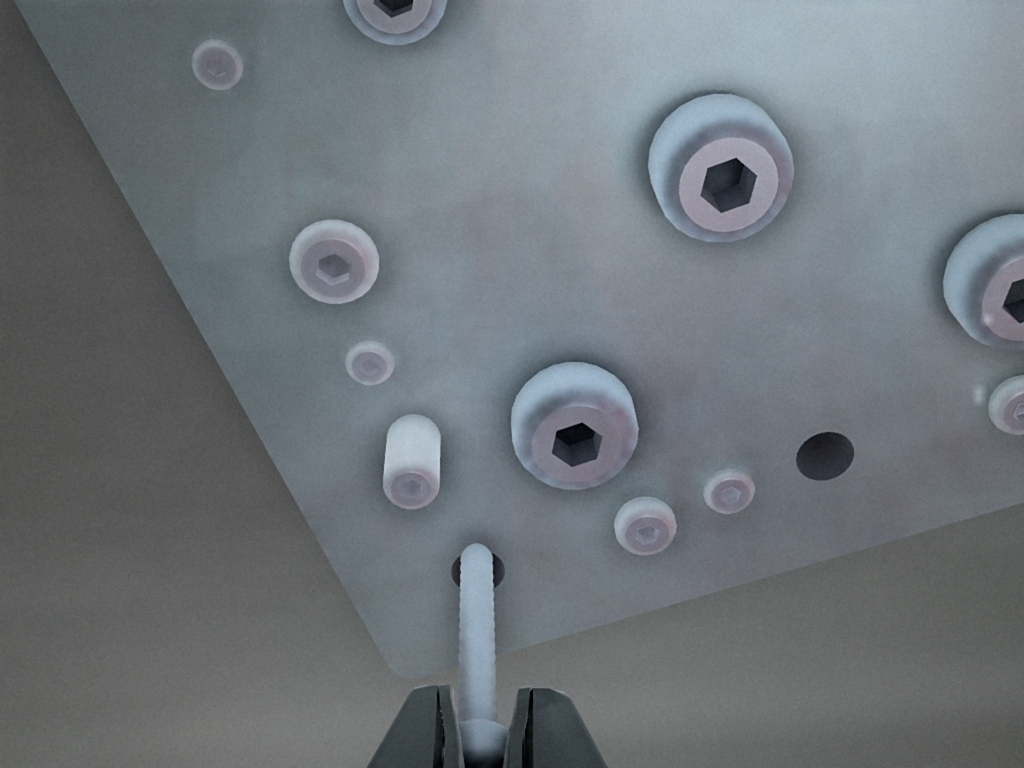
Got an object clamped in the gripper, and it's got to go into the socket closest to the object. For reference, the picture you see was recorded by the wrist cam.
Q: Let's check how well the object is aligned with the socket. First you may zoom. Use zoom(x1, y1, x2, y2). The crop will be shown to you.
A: zoom(280, 398, 650, 768)
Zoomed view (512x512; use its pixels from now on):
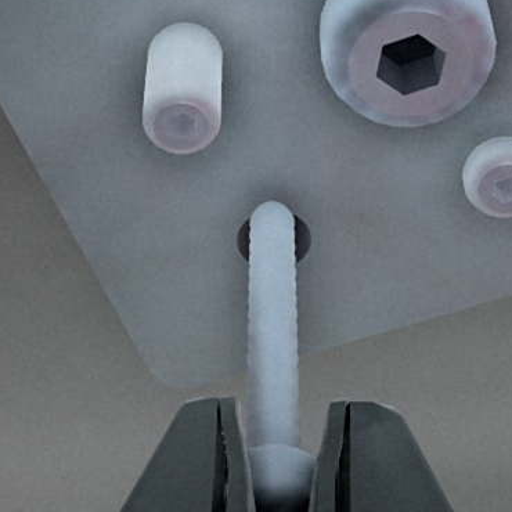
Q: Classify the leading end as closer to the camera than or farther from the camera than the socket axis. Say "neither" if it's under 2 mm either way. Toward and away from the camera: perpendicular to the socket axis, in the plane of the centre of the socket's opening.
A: Closer
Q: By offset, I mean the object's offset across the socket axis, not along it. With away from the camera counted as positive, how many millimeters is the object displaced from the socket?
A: -3.5 mm
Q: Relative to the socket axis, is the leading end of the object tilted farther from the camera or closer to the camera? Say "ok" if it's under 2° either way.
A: Farther
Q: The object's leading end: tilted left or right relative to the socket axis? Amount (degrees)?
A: 0°
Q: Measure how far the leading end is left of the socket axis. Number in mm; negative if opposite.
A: 0.1
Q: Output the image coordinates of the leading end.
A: (272, 217)
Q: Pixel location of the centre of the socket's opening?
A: (274, 240)
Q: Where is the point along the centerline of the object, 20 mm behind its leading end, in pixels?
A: (272, 360)
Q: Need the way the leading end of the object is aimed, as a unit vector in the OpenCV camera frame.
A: [-0.03, -0.35, 0.94]
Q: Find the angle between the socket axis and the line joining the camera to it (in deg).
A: 39
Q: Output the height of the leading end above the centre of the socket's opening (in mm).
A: 1.5
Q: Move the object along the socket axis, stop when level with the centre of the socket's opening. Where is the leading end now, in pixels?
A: (271, 205)
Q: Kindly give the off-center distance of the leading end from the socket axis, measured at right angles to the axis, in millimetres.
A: 3.5
